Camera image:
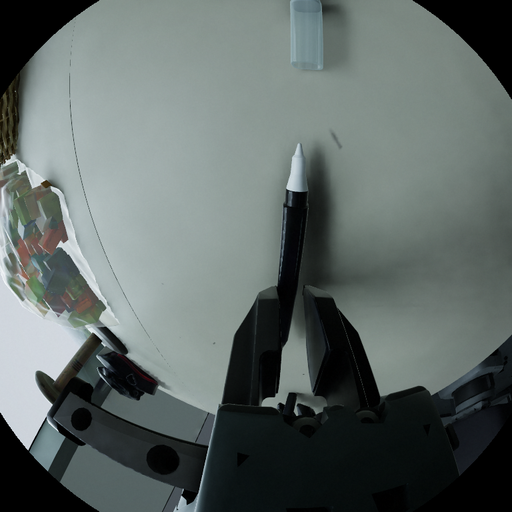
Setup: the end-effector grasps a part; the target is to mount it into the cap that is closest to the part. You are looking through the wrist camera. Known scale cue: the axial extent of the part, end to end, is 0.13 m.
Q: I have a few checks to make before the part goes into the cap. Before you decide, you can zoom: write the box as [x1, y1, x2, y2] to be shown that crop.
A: [200, 20, 400, 220]
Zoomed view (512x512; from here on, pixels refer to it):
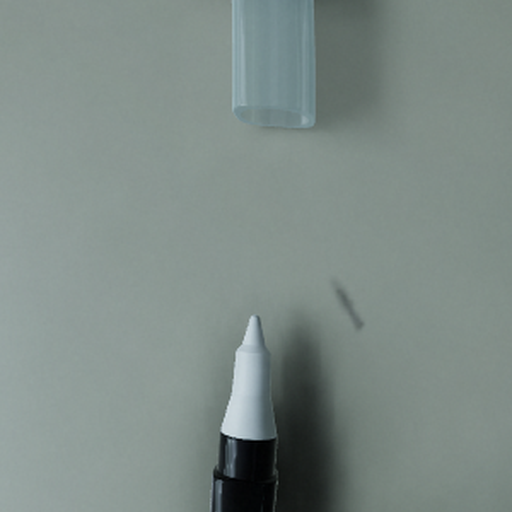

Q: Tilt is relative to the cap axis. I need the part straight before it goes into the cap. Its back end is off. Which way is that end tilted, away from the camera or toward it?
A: Toward the camera.

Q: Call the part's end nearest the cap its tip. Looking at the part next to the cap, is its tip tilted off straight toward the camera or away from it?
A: Its tip is tilted off away from the camera.

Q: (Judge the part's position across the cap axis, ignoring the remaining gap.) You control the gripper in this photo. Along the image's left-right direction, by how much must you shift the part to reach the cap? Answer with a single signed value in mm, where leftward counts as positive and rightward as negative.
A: -1.5 mm

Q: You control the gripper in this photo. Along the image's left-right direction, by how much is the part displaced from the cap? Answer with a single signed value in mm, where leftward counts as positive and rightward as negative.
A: +1.5 mm

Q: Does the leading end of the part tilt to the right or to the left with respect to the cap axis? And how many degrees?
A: 1.0° left
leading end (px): (255, 313)
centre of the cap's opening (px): (274, 117)
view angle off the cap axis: 74.1°
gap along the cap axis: 0.0287 m
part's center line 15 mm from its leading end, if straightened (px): (248, 415)
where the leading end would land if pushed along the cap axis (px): (262, 116)
